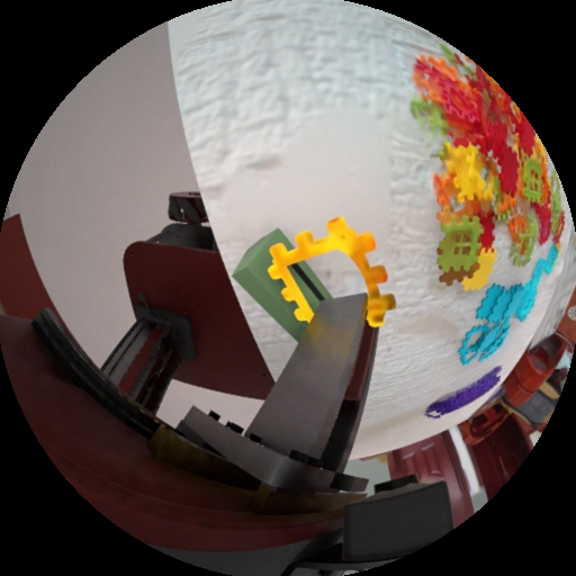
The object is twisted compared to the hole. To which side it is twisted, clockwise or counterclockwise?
Clockwise
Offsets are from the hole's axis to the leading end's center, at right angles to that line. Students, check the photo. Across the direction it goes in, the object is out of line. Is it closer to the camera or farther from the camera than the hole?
Closer
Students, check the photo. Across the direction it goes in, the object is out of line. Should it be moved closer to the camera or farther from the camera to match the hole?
Farther
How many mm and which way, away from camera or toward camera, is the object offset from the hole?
38 mm toward the camera.
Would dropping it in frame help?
No
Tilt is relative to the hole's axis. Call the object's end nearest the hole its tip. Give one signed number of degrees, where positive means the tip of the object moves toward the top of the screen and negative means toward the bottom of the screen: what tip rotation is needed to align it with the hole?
-5
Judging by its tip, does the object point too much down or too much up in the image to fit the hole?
up
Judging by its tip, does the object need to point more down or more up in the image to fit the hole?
down
